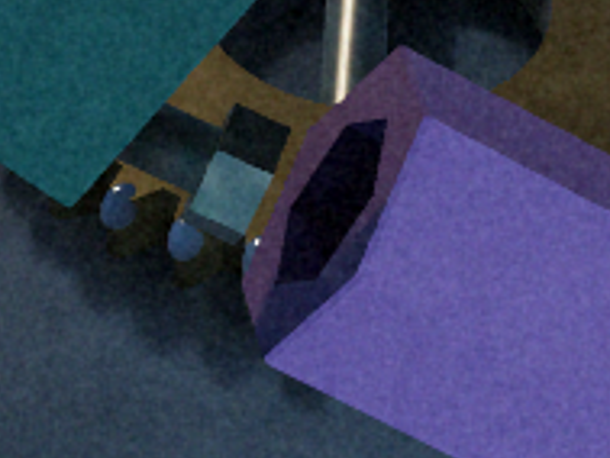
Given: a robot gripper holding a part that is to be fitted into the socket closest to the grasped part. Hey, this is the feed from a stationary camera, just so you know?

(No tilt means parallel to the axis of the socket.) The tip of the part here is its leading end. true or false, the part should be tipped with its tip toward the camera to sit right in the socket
false

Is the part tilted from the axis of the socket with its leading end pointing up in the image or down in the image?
up

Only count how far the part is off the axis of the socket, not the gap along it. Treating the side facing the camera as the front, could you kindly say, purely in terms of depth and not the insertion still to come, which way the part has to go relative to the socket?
Toward the front

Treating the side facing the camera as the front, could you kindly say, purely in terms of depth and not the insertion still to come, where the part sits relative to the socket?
Behind it

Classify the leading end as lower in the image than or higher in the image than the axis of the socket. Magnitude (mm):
1.5 mm lower

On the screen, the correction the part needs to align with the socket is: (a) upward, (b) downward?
(a) upward

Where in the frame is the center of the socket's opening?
(331, 201)

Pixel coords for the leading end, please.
(263, 187)

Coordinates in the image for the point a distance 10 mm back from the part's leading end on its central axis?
(151, 136)

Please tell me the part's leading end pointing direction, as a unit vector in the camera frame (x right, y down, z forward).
[0.90, 0.42, 0.13]

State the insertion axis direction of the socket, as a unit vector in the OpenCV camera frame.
[0.82, 0.44, 0.37]

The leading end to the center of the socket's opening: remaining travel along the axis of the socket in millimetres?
5.0 mm

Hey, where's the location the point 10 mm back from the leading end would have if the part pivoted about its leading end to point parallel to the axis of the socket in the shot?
(159, 133)

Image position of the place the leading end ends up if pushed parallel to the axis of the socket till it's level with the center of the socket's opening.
(314, 213)
